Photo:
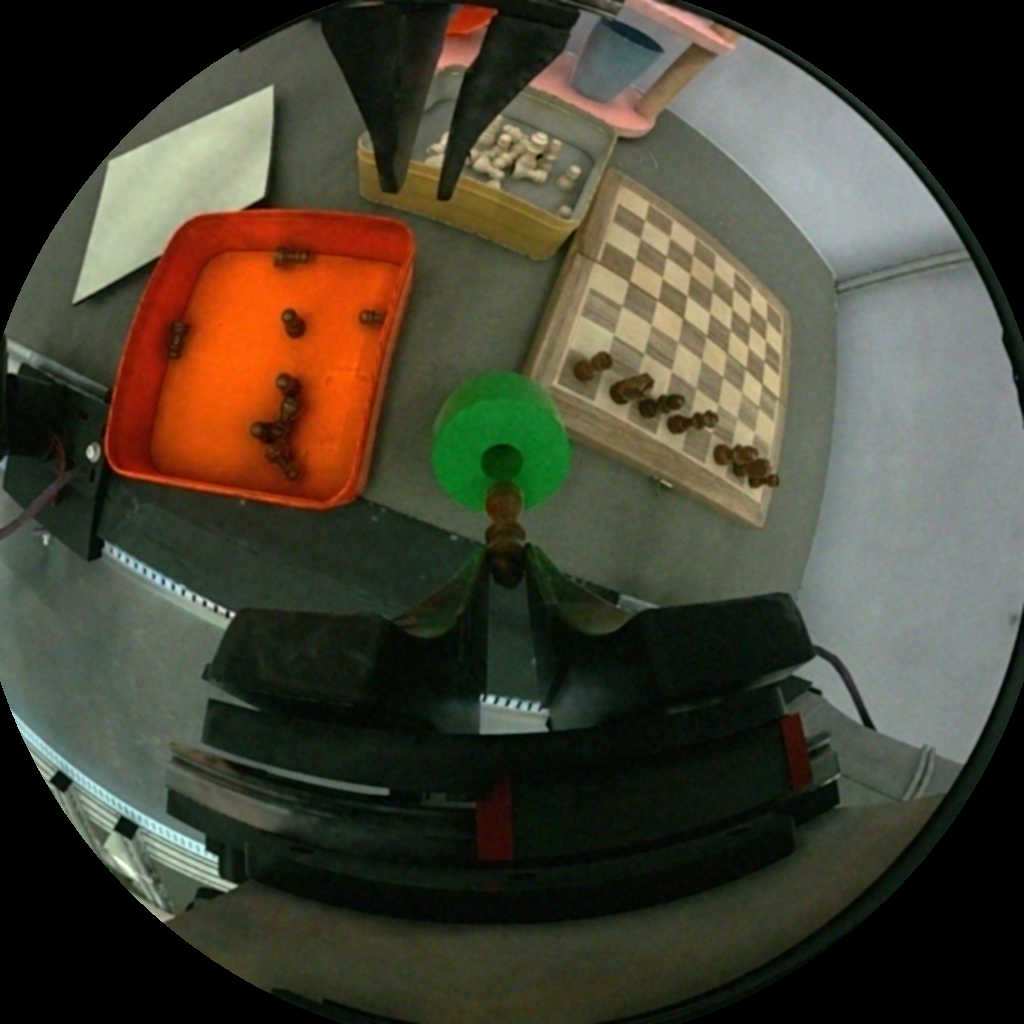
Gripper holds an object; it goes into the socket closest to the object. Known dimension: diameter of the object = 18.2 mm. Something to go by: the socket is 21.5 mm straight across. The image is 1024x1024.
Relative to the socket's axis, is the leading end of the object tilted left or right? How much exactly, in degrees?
Right, 1°
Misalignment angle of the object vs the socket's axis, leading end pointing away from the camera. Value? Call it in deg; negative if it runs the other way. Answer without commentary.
4
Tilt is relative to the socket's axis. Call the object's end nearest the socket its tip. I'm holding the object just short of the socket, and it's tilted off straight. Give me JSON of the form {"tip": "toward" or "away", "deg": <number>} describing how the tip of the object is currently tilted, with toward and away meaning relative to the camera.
{"tip": "away", "deg": 4}
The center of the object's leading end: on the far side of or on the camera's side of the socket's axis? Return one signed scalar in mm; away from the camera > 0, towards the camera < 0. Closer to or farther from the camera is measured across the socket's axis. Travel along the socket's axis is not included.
8.7
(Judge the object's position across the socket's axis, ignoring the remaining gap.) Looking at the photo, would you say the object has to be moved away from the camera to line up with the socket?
No
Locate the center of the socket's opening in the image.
(501, 462)
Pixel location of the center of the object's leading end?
(503, 495)
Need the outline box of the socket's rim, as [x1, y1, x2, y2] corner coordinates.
[480, 444, 523, 479]
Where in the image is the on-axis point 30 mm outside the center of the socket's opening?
(504, 501)
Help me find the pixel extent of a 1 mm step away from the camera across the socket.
1.7
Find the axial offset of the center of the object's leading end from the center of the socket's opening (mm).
15.2 mm
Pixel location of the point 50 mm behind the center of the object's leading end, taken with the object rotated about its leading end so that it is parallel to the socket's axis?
(509, 578)
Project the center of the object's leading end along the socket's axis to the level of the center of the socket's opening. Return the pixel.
(502, 476)
